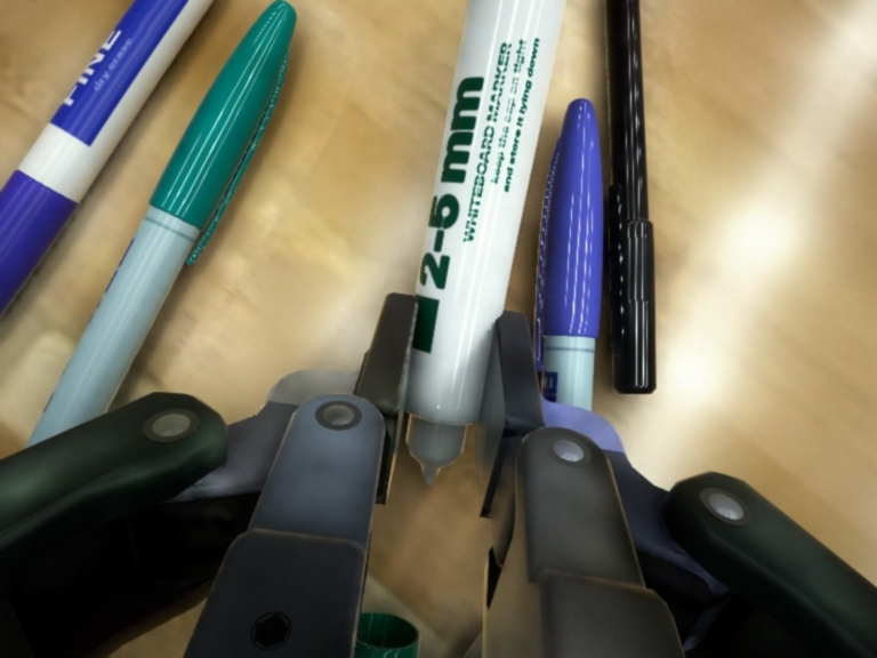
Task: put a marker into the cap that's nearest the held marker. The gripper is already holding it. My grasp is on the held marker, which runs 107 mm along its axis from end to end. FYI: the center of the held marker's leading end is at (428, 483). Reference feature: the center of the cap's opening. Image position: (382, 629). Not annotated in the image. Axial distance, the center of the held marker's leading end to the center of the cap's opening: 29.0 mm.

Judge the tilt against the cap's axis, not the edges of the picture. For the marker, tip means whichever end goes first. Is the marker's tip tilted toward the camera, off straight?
No.
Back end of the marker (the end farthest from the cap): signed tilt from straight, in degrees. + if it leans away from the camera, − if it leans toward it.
-12°
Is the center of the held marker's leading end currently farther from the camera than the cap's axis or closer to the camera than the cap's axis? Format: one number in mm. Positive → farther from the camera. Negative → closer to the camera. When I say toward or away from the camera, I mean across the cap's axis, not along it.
2
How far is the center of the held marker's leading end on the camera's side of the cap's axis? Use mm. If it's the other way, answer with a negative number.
-2
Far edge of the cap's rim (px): (385, 613)
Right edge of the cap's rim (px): (417, 636)
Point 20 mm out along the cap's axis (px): (400, 527)
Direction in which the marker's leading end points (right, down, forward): [-0.18, 0.98, 0.13]
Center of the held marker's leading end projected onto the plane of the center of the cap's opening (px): (402, 627)
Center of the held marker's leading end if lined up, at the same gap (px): (408, 482)
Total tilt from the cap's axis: 12 deg
